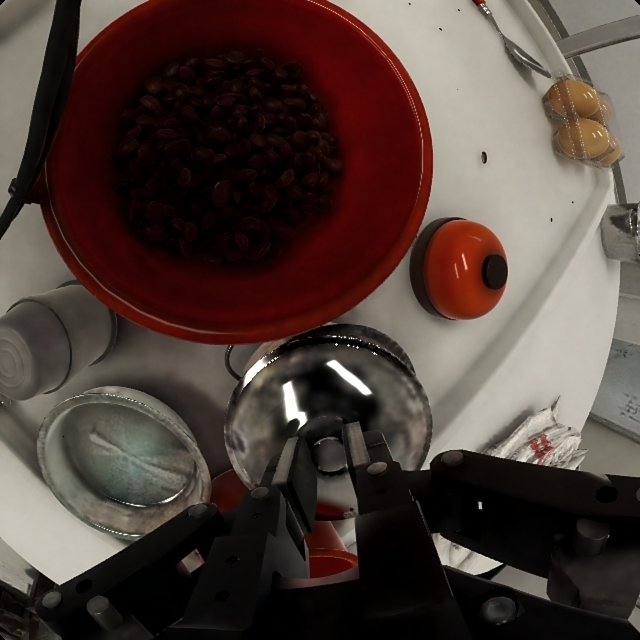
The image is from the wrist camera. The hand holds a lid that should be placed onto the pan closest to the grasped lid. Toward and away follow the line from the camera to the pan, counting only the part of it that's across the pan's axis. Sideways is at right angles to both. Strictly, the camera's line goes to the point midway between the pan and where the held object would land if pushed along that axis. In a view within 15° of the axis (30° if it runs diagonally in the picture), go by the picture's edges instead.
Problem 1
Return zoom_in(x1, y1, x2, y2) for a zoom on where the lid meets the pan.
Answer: zoom_in(110, 200, 470, 560)
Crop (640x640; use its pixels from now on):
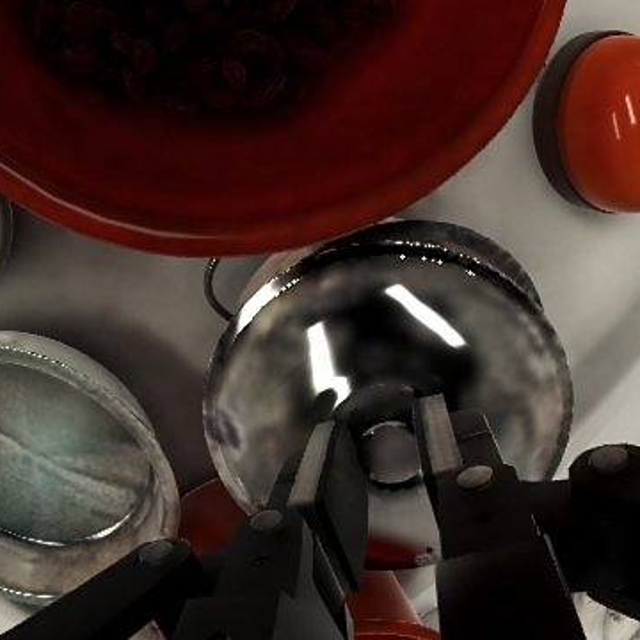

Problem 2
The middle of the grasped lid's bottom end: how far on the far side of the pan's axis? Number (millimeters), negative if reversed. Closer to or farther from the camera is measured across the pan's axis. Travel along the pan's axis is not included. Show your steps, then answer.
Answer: Leading end at [389, 428], pan at [402, 396]
Gap along the axis ≈ 18.4 mm
Pushed straight on, it lands at [364, 393]
Its miss has a component of 25.3 px closer to the camera
Scale that way ≈ 2.97 px/mm
Offset = 25.3 / 2.97 = 8.5 mm
Answer: -8.5

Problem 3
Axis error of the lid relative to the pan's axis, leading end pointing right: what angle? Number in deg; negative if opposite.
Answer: 13

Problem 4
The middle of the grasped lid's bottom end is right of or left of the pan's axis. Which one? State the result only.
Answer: left

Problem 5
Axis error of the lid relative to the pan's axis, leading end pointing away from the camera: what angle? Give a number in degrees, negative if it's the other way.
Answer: 16

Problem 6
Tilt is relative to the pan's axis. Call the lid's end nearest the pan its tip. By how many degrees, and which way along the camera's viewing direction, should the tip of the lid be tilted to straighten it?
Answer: 16° toward the camera
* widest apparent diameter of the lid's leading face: 369 px
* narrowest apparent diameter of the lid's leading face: 326 px
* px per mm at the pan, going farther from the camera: 2.9
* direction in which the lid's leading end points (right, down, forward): [-0.01, -0.08, 1.00]
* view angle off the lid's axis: 27°
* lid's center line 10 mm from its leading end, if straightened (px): [406, 450]
